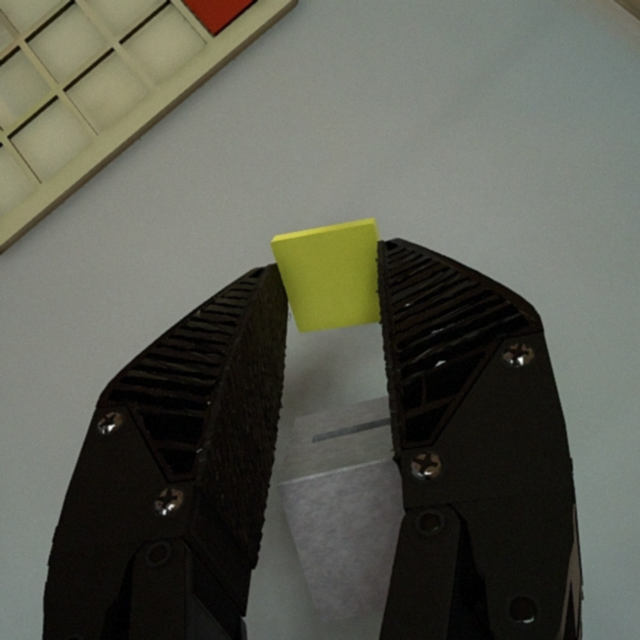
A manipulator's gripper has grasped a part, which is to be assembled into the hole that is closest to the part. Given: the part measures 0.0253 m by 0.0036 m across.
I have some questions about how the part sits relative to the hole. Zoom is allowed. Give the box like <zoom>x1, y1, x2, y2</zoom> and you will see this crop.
<zoom>220, 160, 520, 460</zoom>
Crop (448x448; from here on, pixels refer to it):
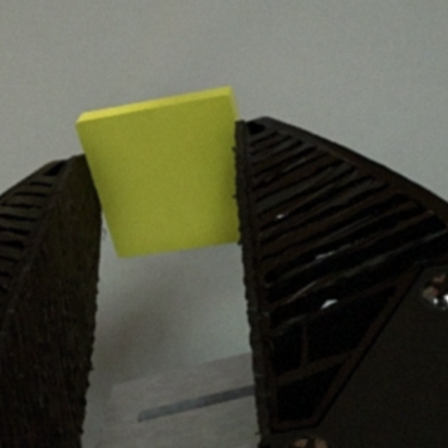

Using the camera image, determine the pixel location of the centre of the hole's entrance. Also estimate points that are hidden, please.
(213, 399)

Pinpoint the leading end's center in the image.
(191, 243)

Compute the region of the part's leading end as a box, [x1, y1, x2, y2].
[118, 227, 266, 258]

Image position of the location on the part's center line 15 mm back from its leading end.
(168, 163)

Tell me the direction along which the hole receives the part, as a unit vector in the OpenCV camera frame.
[0.27, 0.94, 0.19]

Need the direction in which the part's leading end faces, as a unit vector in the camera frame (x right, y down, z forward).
[0.26, 0.86, 0.44]

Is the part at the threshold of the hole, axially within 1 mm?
No

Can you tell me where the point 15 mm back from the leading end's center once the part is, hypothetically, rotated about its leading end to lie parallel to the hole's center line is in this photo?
(167, 157)

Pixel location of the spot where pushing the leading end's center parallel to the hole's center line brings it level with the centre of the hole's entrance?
(231, 388)

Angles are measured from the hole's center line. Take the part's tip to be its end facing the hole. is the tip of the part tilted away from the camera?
yes

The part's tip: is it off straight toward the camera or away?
Away, by 15°.

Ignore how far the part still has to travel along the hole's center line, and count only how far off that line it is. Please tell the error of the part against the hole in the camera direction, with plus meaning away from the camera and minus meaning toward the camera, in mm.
+2.6 mm

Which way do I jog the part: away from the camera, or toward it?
toward

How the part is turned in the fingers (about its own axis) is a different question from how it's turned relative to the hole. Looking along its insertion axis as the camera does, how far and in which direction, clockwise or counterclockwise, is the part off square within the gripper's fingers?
It's 5° clockwise off square in the fingers.

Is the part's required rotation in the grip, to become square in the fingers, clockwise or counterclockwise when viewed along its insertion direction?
Counterclockwise

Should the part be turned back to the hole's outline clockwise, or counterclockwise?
counterclockwise
